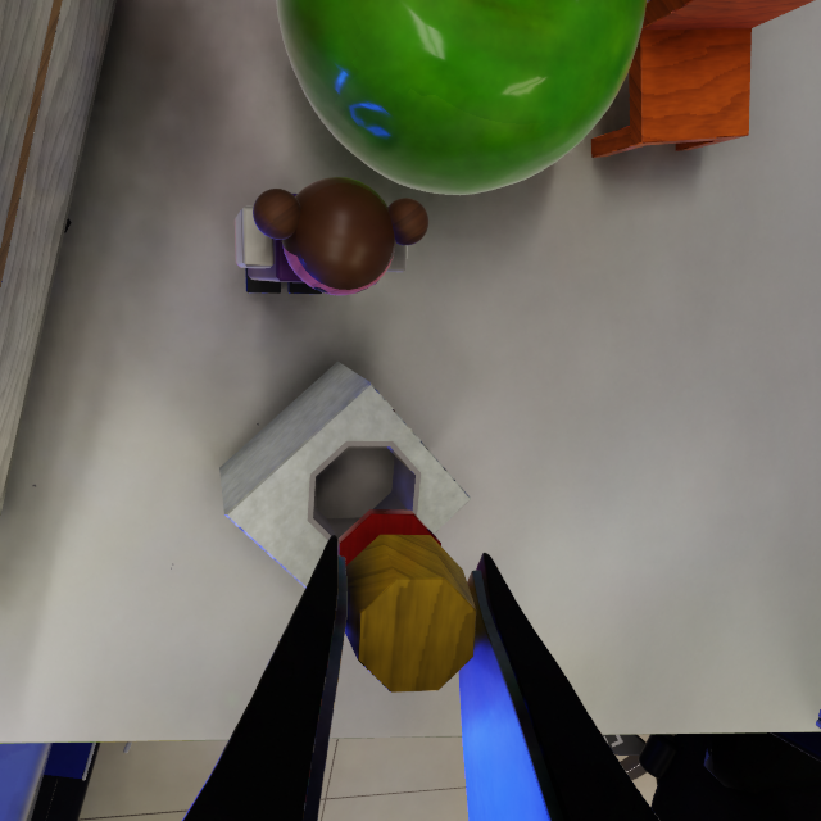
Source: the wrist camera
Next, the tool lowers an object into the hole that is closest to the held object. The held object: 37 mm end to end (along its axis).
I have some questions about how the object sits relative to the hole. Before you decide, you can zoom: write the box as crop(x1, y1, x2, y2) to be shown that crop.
crop(180, 370, 570, 760)
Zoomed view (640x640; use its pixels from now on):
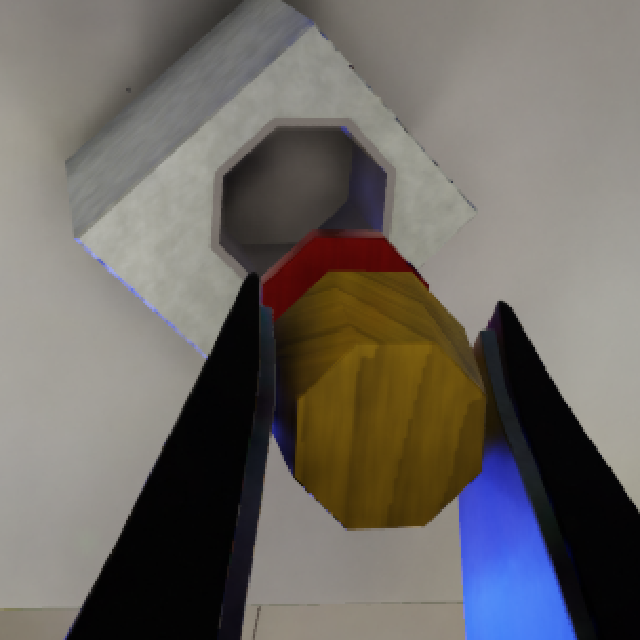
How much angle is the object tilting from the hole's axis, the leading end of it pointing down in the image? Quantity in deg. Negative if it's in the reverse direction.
7.4
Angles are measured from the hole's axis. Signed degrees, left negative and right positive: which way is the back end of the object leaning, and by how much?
-8.9°
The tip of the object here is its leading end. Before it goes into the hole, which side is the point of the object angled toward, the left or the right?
It's angled toward the right.
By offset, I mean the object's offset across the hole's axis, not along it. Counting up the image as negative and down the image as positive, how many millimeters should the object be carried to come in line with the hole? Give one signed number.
-1.7 mm
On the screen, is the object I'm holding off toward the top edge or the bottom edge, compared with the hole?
bottom
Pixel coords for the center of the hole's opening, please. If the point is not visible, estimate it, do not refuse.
(305, 208)
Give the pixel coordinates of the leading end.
(341, 310)
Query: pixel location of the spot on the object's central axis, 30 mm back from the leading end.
(379, 406)
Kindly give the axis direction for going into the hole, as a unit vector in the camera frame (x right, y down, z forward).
[-0.32, -0.21, 0.93]
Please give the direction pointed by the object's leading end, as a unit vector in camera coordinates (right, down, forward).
[-0.16, -0.09, 0.98]
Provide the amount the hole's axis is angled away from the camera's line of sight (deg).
24.6°
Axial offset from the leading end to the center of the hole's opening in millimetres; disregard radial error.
33.3 mm
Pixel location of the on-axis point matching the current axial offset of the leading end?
(368, 293)
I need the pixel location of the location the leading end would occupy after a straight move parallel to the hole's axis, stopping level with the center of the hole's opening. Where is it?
(282, 221)
